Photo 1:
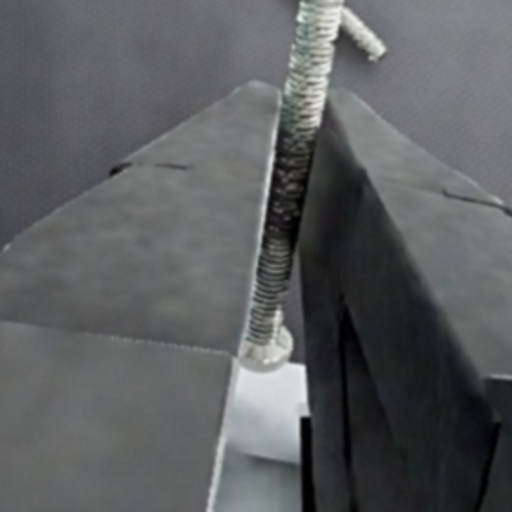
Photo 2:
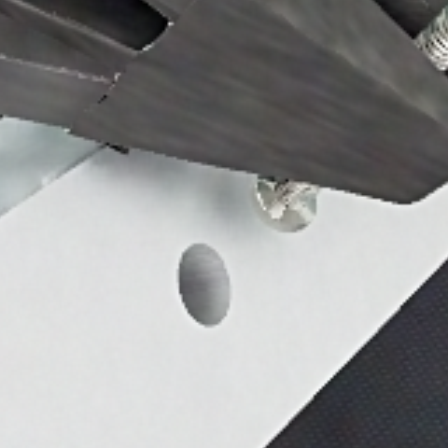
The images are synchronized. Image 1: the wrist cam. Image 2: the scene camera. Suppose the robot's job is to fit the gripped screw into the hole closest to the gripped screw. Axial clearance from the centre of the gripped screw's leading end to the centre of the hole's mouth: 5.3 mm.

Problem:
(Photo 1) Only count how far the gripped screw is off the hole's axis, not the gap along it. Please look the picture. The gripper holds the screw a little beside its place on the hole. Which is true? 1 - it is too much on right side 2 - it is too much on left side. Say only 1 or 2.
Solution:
2
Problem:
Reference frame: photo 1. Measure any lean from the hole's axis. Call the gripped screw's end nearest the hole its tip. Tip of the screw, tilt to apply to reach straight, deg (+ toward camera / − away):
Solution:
26°
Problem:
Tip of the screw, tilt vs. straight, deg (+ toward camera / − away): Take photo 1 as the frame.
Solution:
-26°
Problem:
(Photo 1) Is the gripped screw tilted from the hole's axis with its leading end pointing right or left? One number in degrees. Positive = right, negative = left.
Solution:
-4
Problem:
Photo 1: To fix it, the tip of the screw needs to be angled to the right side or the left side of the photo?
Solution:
It needs to be angled to the right side.
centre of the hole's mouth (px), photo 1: [331, 414]
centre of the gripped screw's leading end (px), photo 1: [256, 357]
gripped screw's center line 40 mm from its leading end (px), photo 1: [319, 15]
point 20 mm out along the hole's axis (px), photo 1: [351, 223]
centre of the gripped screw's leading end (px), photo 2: [274, 208]
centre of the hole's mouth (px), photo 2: [204, 284]
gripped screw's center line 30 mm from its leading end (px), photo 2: [444, 41]
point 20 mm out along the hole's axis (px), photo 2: [374, 252]
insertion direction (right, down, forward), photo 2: [-0.84, 0.12, 0.53]
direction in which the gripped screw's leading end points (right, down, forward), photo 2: [-0.55, 0.42, 0.73]
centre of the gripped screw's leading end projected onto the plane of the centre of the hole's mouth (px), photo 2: [232, 217]
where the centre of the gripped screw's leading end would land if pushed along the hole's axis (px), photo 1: [250, 409]
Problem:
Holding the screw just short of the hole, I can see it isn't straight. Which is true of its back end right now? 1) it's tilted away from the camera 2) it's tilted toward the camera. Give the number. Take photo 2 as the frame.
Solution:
2
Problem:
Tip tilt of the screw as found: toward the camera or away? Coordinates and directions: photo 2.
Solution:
As found, the tip is tilted 16° away from the camera.
